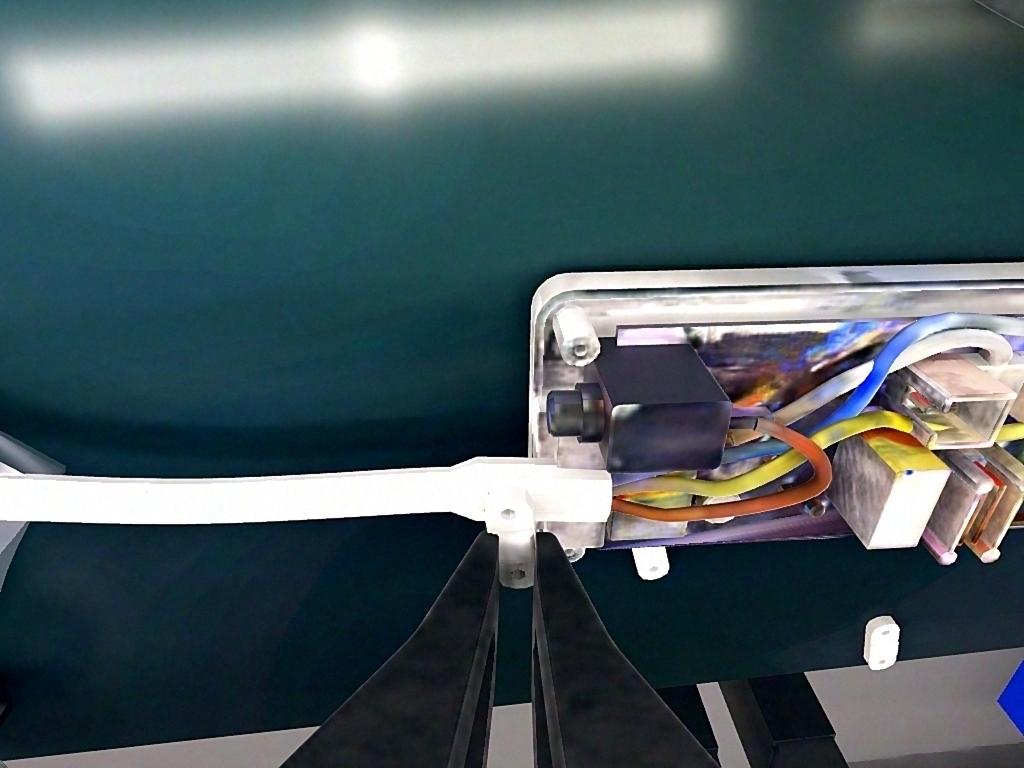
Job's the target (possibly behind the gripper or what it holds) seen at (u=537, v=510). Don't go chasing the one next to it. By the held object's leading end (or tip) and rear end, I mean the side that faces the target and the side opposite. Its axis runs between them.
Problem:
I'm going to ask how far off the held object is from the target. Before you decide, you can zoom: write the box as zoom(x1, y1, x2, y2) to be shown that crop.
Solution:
zoom(340, 280, 680, 620)
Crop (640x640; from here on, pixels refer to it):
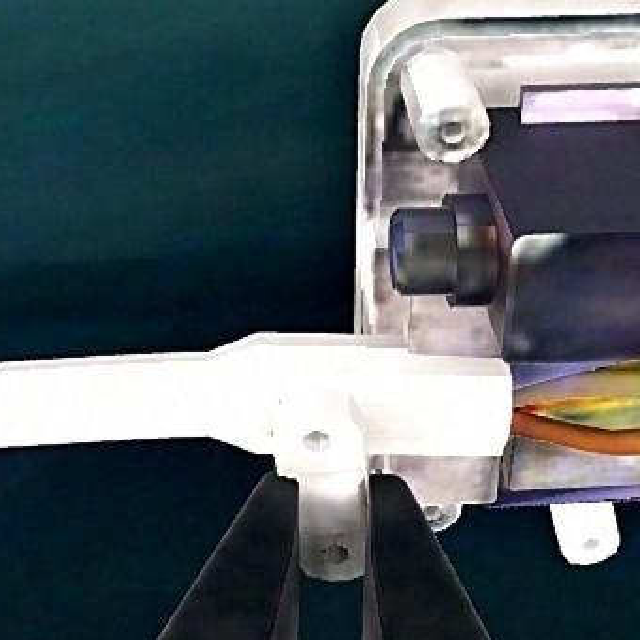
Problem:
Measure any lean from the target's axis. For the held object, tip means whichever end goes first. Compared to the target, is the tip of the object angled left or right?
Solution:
Right.
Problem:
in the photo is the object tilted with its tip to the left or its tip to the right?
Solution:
right
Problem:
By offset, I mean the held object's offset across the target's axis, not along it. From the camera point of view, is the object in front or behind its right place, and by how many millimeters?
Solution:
In front, 2.4 mm
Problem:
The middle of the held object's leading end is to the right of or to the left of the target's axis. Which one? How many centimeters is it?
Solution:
Left, 0.46 cm
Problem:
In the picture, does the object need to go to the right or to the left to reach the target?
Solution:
It needs to go to the right.
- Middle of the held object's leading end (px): (327, 475)
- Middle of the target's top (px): (371, 434)
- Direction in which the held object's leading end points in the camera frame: [0.04, -0.52, 0.85]
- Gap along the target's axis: 0.72 cm
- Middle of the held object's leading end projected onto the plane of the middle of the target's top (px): (322, 421)
